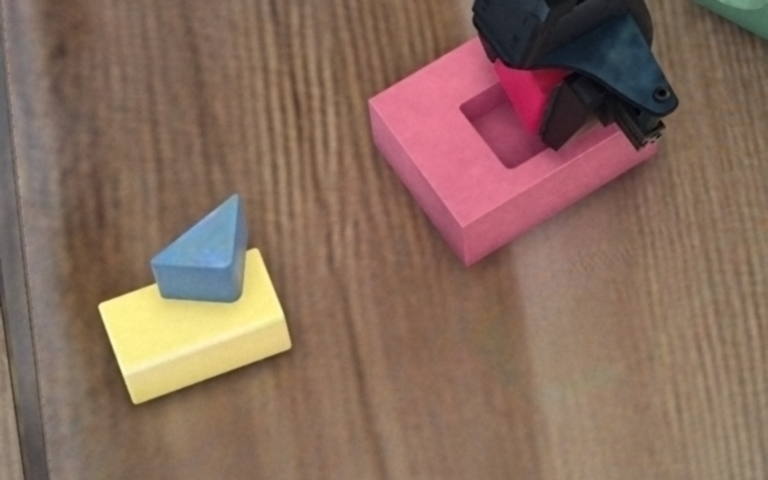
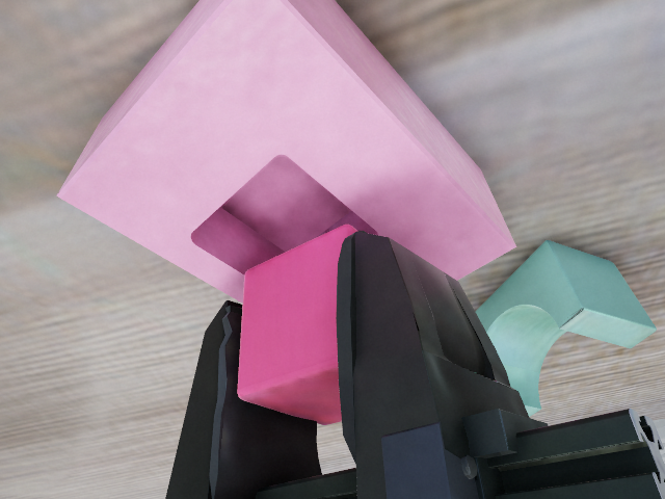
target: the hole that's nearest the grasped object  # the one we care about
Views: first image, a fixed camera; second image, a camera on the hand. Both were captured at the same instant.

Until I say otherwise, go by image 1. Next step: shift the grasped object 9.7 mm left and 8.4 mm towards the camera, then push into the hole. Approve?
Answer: Not yet. Swing the grasped object's tail end 12° left, pivoting on its leading end. Turn it 7° counterclockwise, as seen from its tail end. Then make that move, and push it straight in.
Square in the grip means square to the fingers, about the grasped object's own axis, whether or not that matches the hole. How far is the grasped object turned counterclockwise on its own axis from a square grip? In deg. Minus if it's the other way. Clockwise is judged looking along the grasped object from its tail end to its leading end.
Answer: -10
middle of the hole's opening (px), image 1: (521, 116)
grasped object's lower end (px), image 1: (547, 88)
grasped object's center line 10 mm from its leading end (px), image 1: (553, 75)
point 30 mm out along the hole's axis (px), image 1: (519, 74)
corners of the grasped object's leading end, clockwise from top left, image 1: (491, 66), (567, 40), (604, 109), (527, 137)
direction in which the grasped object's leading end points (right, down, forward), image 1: [-0.14, 0.41, 0.90]
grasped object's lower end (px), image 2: (331, 274)
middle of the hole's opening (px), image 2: (286, 238)
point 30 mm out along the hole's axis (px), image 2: (282, 349)
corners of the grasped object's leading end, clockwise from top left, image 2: (238, 269), (348, 219), (417, 279), (318, 315)
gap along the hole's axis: 4.3 mm
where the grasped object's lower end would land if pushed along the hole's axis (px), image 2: (330, 261)
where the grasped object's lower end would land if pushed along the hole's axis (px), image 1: (547, 94)
